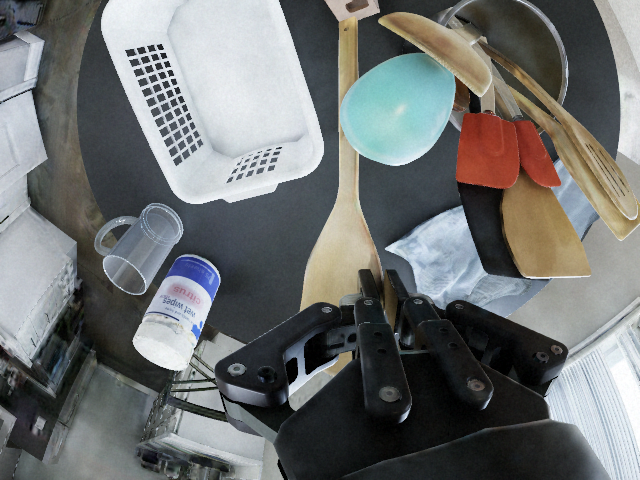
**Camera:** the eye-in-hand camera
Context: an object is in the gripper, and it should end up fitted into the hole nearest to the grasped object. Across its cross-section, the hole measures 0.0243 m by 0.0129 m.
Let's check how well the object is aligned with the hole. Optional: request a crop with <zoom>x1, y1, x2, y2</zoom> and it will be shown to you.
<zoom>300, 0, 400, 100</zoom>
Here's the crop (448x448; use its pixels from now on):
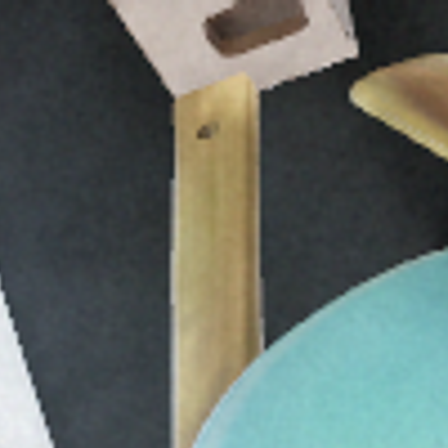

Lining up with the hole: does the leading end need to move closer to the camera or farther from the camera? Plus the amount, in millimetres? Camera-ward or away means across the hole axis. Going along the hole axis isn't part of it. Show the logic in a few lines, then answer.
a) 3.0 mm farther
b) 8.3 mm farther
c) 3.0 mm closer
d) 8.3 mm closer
Leading end at x=215, y=91, hole at x=255, y=23
Gap along the axis ≈ 22.1 mm
Pushed straight in, it lands at x=215, y=52
Its miss has a component of 29.2 px farther from the camera
Scale that way ≈ 3.53 px/mm
Offset = 29.2 / 3.53 = 8.3 mm
So: d

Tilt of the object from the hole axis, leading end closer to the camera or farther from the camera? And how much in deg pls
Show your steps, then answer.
If it were straight, the object would be seen about 27° from end-on
It's seen about 35° from end-on
Its back end leans 35 - 27 = 8° farther from the camera, so its leading end points closer to the camera
So: Closer, 8 degrees
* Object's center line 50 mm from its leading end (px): x=215, y=226
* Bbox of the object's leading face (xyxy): [174, 70, 255, 112]
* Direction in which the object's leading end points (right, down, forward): [0.06, -0.98, 0.20]
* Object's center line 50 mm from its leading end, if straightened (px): x=215, y=199
